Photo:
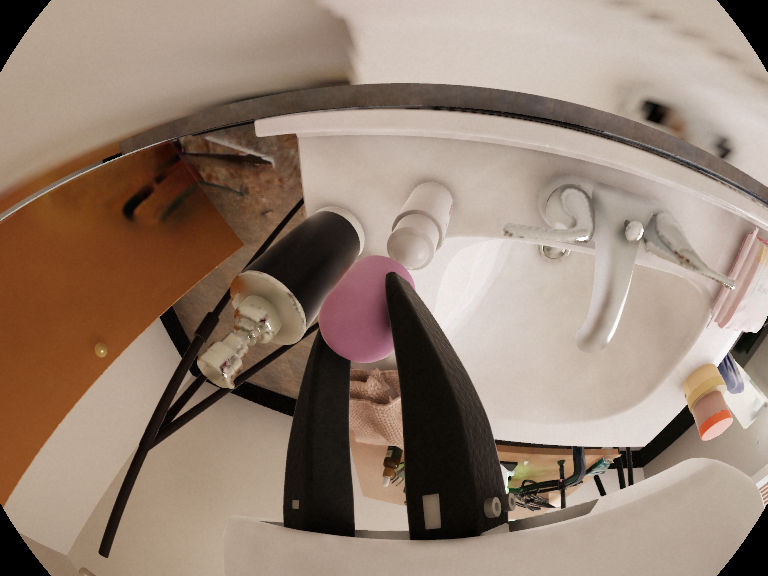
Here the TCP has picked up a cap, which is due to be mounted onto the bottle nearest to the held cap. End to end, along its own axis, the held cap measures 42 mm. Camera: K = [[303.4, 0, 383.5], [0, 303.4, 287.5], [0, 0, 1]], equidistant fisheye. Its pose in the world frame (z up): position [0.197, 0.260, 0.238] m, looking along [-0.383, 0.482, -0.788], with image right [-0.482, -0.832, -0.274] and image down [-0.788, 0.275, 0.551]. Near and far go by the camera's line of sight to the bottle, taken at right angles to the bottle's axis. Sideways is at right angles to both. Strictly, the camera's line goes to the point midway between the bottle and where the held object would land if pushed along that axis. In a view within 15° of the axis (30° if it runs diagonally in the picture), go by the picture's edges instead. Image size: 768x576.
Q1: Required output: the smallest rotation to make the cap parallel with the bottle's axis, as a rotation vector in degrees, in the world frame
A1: [-4, -4, 0]

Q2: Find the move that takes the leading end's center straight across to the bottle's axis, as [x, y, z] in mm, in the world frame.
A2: [-2.8, -5.5, 0.0]

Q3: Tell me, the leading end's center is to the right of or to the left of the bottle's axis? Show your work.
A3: Leading end at [379, 288], bottle at [406, 258]
Gap along the axis ≈ 34.0 mm
Pushed straight on, it lands at [396, 257]
Its miss has a component of 9.6 px left
Scale that way ≈ 1.68 px/mm
Offset = 9.6 / 1.68 = 5.7 mm
=> left

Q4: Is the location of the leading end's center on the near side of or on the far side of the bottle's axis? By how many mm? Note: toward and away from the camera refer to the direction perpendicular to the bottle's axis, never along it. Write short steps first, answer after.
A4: Leading end at [379, 288], bottle at [406, 258]
Gap along the axis ≈ 34.0 mm
Pushed straight on, it lands at [396, 257]
Its miss has a component of 3.6 px to the far side
Scale that way ≈ 1.43 px/mm
Offset = 3.6 / 1.43 = 2.5 mm
=> far side, 2.5 mm

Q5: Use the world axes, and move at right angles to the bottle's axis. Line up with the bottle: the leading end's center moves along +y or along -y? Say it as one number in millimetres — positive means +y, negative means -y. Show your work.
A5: Move right ≈ 5.7 mm, along [-0.78, -0.63, 0.00]
Move to the far side ≈ -2.5 mm, along [-0.63, 0.78, 0.00]
y: 5.7 × -0.63 + -2.5 × 0.78 = -5.5 mm
=> -5.5

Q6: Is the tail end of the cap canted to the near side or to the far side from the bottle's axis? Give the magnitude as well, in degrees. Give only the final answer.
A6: near side, 6 deg

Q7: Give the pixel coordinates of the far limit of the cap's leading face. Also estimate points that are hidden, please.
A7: [367, 314]

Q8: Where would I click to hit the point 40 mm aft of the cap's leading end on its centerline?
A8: [353, 336]

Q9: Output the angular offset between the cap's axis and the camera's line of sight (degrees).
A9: 33 deg

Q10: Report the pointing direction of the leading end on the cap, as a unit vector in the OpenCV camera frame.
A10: [0.25, -0.47, 0.84]

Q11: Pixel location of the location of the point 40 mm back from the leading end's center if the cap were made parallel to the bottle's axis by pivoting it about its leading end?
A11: [352, 342]

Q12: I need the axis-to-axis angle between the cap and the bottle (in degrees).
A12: 6 deg
